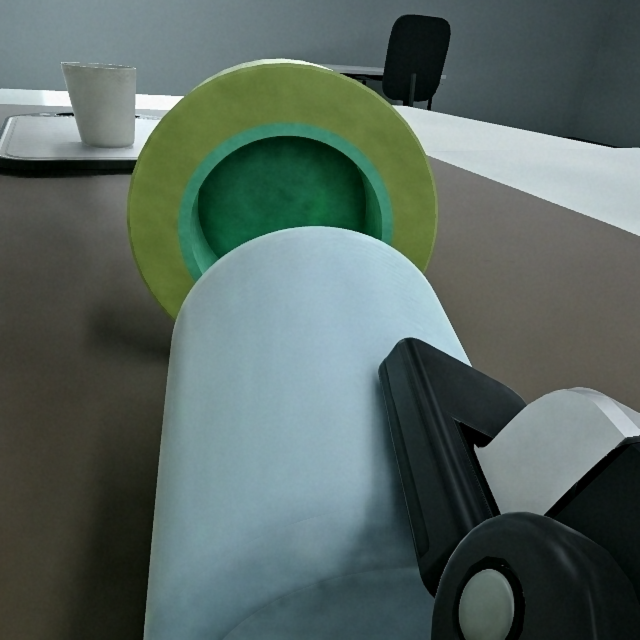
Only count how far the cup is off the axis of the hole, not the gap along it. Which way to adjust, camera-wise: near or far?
Near.

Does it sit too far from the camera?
Yes.

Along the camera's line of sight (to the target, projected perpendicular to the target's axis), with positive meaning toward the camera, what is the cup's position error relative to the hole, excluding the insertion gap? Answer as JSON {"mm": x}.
{"mm": -5.9}

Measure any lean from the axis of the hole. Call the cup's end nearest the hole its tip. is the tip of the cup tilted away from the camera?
yes

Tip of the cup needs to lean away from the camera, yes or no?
No
